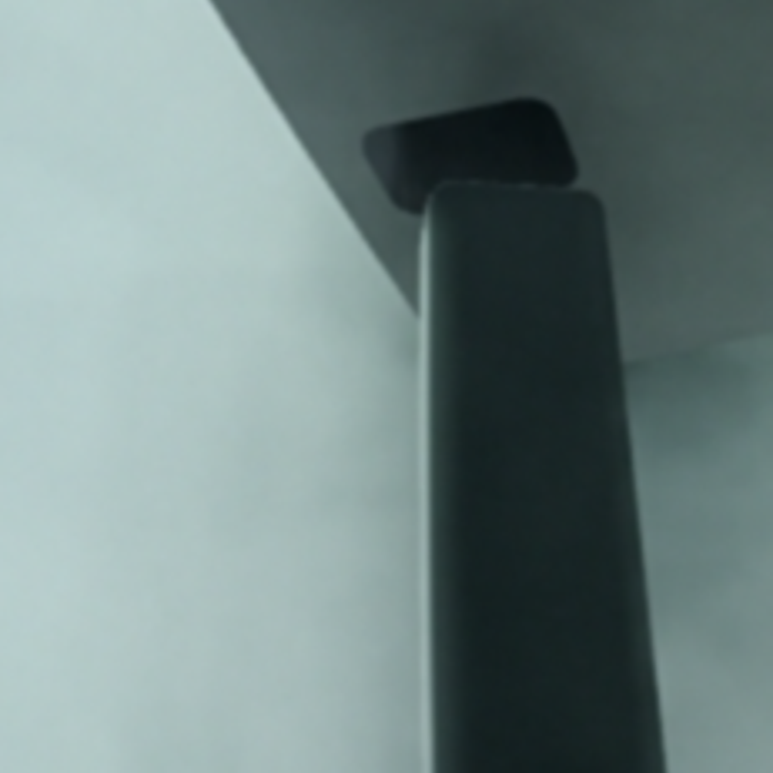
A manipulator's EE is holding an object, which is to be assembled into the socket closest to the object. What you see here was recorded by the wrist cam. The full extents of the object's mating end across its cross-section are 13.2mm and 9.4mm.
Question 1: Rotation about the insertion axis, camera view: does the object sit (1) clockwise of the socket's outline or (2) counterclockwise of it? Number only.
1
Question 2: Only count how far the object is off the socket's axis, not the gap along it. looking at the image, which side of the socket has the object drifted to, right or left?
right
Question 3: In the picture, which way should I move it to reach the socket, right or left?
left
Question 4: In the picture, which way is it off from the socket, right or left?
right
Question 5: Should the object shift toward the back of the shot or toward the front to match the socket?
Toward the back
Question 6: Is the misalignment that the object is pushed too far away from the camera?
No
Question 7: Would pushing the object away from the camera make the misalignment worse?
No
